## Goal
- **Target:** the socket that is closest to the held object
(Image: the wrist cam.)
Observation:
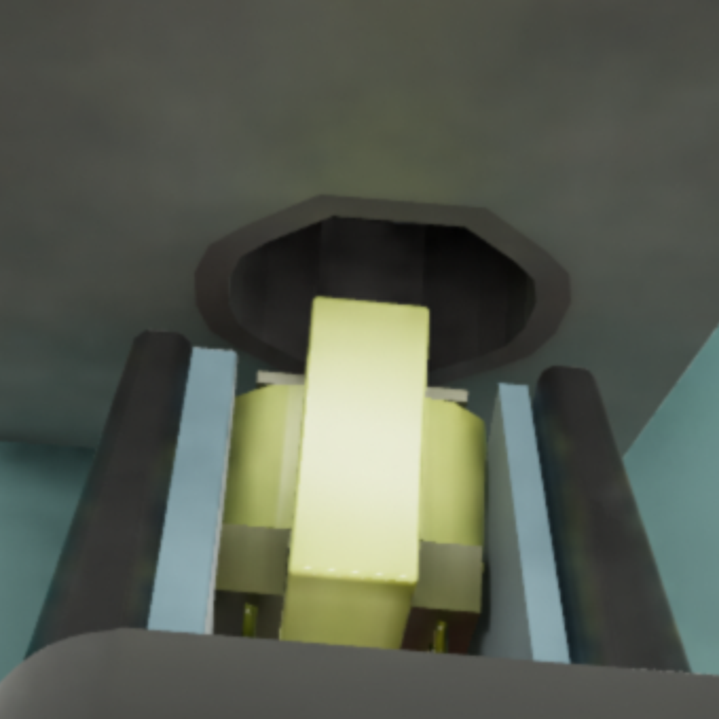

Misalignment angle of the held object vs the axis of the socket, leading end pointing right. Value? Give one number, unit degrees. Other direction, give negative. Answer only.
0.6
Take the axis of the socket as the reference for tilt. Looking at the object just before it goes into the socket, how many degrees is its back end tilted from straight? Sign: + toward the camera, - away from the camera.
+10.5°
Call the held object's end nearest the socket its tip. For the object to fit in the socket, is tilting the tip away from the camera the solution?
No
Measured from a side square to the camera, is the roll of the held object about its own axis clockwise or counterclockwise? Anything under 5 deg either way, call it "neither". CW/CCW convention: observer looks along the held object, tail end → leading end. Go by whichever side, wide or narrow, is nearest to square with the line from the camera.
neither
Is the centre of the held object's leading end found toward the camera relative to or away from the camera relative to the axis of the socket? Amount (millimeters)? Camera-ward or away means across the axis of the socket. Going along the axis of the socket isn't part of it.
away, 3 mm
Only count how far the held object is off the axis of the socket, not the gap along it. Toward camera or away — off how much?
3 mm away from the camera.
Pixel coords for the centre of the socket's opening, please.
(380,303)
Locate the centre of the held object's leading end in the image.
(356,391)
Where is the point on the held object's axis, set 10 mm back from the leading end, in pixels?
(348,513)
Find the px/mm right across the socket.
13.5
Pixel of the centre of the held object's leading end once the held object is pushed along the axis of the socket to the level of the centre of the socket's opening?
(361,315)
